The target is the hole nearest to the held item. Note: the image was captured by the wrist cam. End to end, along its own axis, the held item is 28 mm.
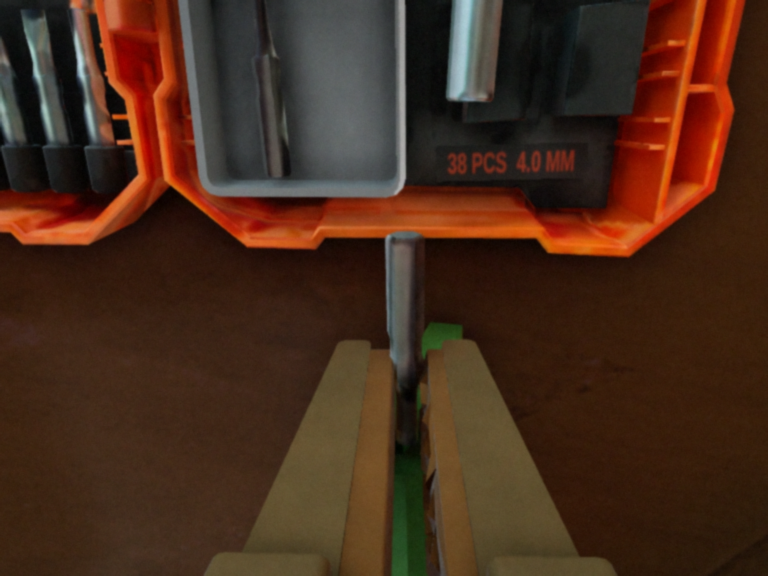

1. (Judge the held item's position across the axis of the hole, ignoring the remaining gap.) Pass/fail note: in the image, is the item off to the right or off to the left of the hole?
Off to the right
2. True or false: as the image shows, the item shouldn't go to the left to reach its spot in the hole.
False
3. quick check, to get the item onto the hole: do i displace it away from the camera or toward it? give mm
away from the camera, 3 mm
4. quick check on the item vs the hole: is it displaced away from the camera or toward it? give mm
toward the camera, 3 mm
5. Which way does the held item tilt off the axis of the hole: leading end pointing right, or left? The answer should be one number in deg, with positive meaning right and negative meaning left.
-1
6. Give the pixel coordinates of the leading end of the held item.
x=406, y=440
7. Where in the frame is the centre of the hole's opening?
x=392, y=441
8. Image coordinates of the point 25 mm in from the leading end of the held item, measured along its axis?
x=405, y=259
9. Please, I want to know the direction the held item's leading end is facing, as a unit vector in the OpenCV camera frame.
[0.02, 0.94, 0.33]
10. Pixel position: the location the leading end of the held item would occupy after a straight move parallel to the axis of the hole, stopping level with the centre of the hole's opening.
x=407, y=455
